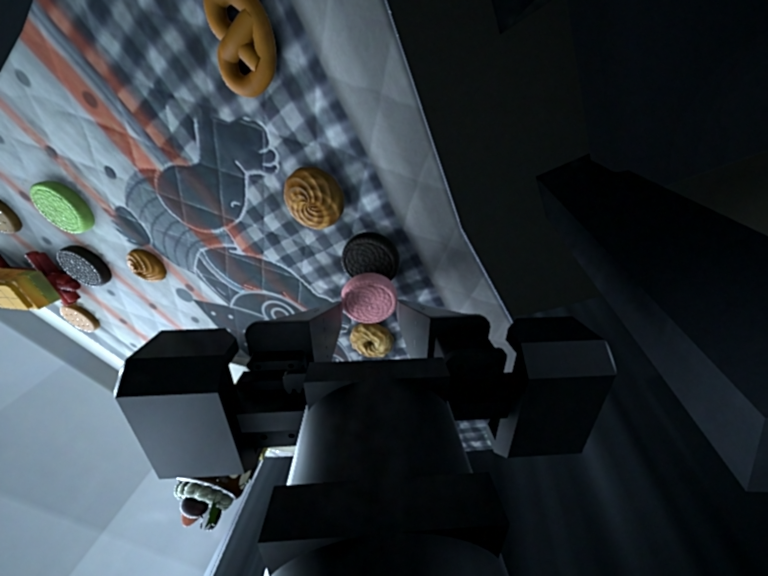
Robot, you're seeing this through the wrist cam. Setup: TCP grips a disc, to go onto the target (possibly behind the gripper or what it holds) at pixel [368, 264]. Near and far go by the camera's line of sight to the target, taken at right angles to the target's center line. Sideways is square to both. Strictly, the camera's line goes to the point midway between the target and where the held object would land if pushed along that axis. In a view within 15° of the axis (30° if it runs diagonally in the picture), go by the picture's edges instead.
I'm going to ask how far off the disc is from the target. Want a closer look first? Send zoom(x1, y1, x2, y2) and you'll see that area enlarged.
zoom(280, 180, 460, 360)
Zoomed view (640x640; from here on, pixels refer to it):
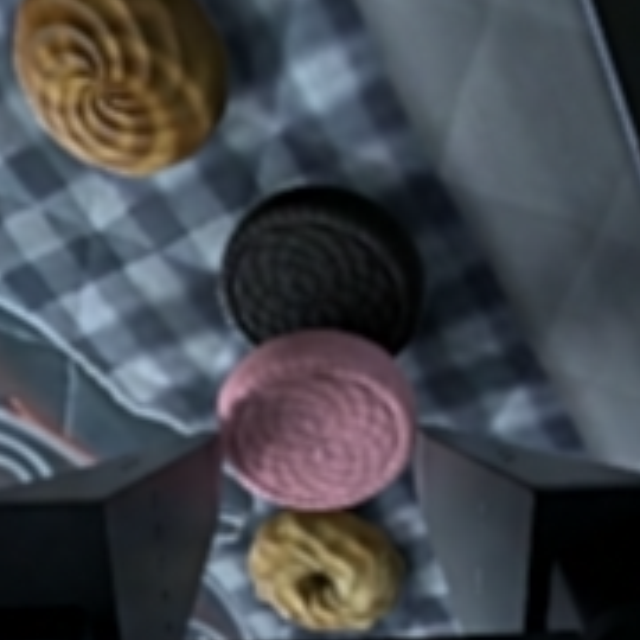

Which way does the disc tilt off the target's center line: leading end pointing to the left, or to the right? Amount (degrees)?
left, 14°

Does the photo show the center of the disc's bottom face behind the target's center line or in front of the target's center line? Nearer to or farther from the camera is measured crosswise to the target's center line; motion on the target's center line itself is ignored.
behind

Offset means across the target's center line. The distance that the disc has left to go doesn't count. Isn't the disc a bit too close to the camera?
No

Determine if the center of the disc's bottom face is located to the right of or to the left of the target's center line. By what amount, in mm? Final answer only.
right, 8.5 mm

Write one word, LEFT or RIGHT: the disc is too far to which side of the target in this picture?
RIGHT
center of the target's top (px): [316, 300]
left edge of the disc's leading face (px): [224, 384]
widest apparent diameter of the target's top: 205 px
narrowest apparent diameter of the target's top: 169 px
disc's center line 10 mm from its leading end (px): [318, 440]
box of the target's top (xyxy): [216, 205, 417, 383]
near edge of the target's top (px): [349, 215]
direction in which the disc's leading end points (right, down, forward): [-0.06, -0.60, 0.80]
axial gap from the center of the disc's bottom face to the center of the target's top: 7.7 mm
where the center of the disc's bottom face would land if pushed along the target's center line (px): [326, 386]
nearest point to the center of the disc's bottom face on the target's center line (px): [306, 321]
